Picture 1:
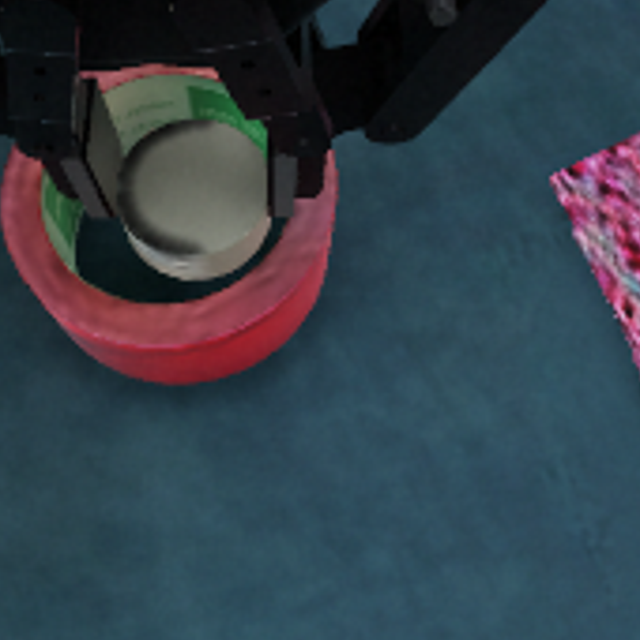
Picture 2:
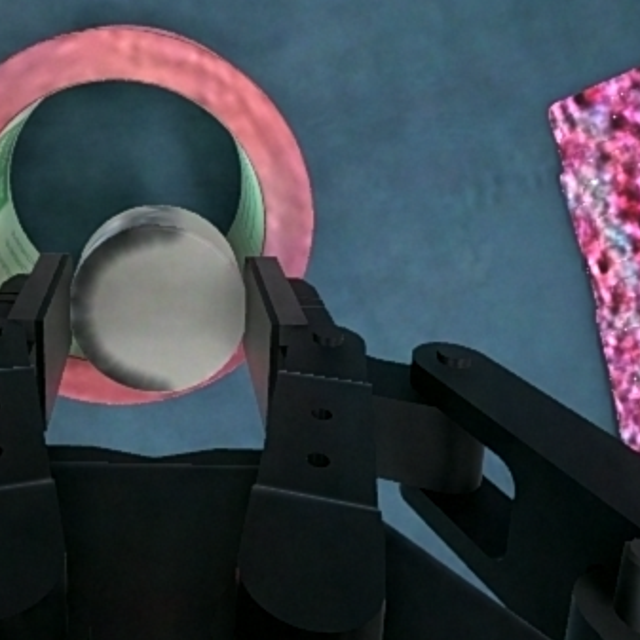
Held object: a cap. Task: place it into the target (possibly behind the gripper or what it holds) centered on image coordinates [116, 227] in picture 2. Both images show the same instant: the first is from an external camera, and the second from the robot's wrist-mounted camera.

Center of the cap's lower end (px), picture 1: (198, 213)
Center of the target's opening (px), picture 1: (164, 180)
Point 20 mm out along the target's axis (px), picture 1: (155, 148)
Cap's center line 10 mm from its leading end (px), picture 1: (194, 197)
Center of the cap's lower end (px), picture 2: (157, 282)
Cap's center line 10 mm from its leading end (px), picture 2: (157, 297)
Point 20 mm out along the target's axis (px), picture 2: (111, 254)
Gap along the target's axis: 4.9 mm
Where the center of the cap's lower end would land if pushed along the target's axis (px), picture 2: (157, 275)
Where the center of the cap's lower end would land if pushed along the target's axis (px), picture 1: (199, 220)
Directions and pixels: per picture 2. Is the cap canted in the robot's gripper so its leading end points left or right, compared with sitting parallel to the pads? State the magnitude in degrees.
0°
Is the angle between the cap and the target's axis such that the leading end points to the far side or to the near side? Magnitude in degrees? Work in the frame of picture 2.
Far side, 1°
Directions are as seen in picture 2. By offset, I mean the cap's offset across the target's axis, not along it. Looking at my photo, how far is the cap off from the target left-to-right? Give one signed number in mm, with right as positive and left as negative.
+11.7 mm
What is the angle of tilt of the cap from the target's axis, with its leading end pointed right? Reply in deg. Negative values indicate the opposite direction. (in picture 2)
0
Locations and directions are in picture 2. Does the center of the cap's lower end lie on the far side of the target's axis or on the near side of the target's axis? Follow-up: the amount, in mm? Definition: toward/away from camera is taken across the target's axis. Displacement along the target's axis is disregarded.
Far side, 11.6 mm
